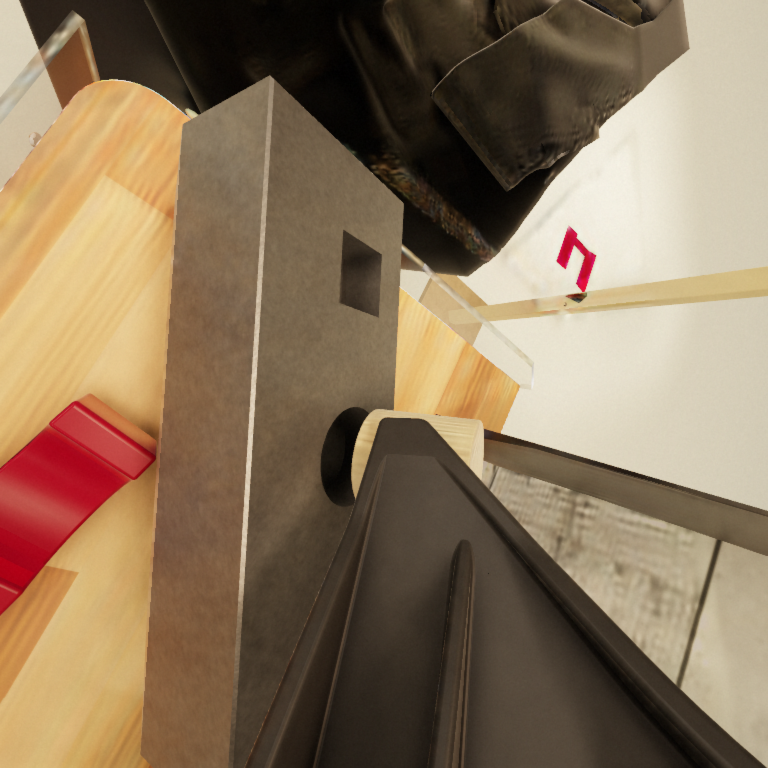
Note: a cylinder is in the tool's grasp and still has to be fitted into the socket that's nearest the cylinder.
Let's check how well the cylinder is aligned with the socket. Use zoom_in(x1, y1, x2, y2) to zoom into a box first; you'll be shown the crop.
zoom_in(250, 360, 510, 620)
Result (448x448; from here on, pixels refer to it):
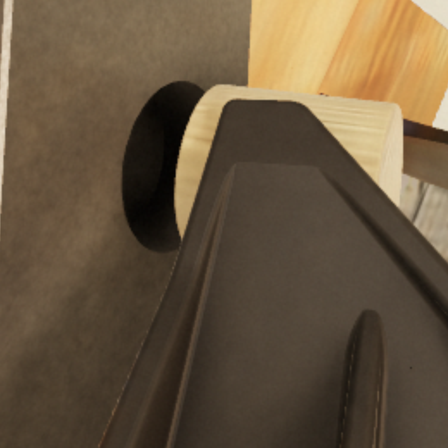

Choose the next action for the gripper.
Tilt the cylinder's back end 10° closer to the camera, pivoting on its leading end. Shift the cylinder 0.6 mm down in the image and 1.9 mm closer to the camera. Then slide it straight in.
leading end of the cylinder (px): [210, 167]
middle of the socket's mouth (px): [177, 165]
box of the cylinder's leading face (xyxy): [173, 84, 240, 252]
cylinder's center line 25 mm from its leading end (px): [360, 190]
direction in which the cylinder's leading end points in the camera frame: [-0.93, -0.08, 0.36]
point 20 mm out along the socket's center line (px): [283, 181]
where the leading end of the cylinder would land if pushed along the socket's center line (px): [184, 163]
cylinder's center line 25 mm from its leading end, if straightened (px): [352, 188]
